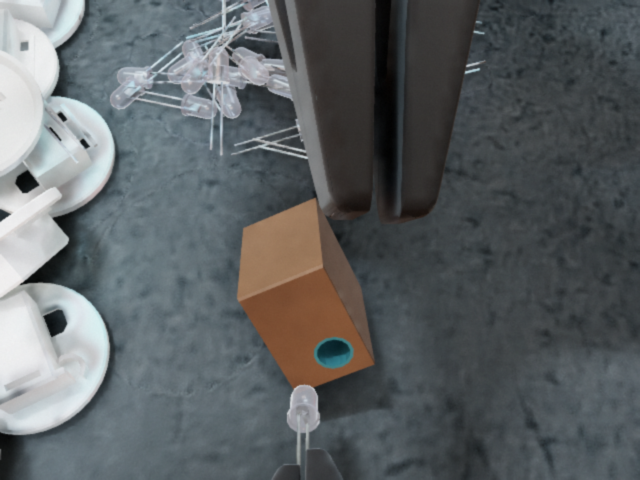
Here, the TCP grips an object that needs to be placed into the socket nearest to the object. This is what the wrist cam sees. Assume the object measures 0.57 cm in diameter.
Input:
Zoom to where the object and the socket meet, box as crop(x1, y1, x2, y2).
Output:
crop(180, 240, 420, 480)
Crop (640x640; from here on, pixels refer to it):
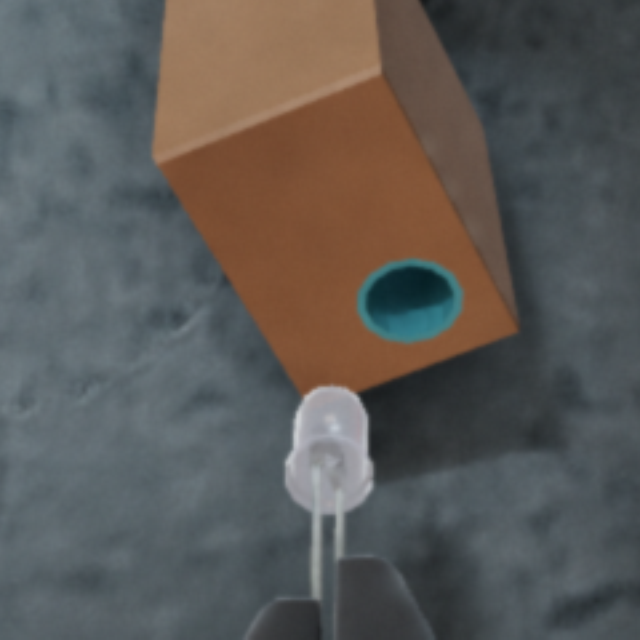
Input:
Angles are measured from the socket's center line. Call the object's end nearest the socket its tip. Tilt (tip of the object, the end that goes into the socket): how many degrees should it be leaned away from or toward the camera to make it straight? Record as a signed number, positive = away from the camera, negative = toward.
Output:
-8°
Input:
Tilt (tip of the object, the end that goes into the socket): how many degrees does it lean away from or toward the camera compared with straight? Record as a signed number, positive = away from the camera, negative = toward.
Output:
8°
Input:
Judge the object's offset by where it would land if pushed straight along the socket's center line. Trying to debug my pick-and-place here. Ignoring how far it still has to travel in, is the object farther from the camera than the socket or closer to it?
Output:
Farther
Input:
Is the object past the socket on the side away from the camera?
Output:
Yes
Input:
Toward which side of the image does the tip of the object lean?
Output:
Right
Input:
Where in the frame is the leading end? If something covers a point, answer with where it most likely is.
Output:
(332,402)
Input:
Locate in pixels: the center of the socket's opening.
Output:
(410,301)
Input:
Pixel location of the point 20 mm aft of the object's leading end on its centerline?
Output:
(323,599)
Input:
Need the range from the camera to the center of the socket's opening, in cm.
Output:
13.5 cm
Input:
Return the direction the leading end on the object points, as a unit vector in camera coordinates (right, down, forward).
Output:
[0.01, -0.38, 0.93]
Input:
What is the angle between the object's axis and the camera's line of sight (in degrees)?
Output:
34 degrees
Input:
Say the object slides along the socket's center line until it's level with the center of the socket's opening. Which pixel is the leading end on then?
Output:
(329,334)
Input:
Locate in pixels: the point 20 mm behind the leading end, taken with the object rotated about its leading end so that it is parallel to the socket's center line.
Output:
(343,633)
